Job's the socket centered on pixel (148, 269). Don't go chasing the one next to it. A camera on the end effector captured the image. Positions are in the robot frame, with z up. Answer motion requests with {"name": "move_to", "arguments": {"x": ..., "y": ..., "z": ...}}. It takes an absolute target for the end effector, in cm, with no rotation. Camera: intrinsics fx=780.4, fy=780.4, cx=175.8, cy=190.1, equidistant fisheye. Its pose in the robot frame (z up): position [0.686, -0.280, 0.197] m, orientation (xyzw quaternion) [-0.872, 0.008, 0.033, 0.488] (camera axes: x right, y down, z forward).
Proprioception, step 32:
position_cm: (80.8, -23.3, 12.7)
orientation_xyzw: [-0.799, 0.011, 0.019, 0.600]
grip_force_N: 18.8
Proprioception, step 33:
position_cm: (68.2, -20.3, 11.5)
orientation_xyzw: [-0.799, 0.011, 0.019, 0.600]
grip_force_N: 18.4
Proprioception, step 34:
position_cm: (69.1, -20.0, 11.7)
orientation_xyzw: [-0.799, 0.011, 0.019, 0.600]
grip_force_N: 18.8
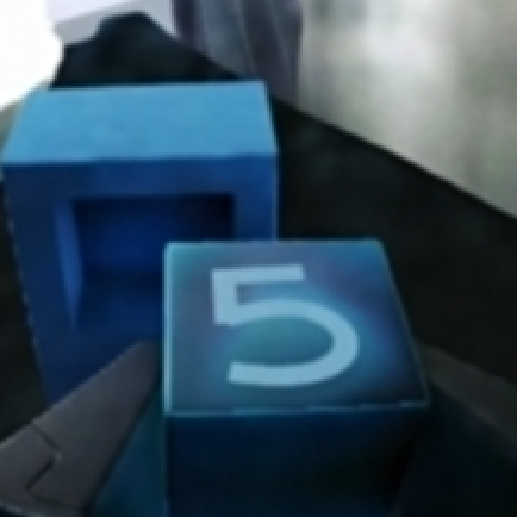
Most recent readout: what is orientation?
[-0.799, 0.011, 0.019, 0.600]

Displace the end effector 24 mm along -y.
{"name": "move_to", "arguments": {"x": 69.1, "y": -22.4, "z": 11.7}}

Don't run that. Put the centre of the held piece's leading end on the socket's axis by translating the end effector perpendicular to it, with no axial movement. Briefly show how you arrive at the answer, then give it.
Now at (69.1, -20.0, 11.7)
Move by (-2.0, 0.0, -1.0)
x: 69.1 - 2.0 = 67.1
y: -20.0 + 0.0 = -20.0
z: 11.7 - 1.0 = 10.7
=> {"name": "move_to", "arguments": {"x": 67.1, "y": -20.0, "z": 10.7}}

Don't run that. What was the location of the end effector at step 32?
(80.8, -23.3, 12.7)
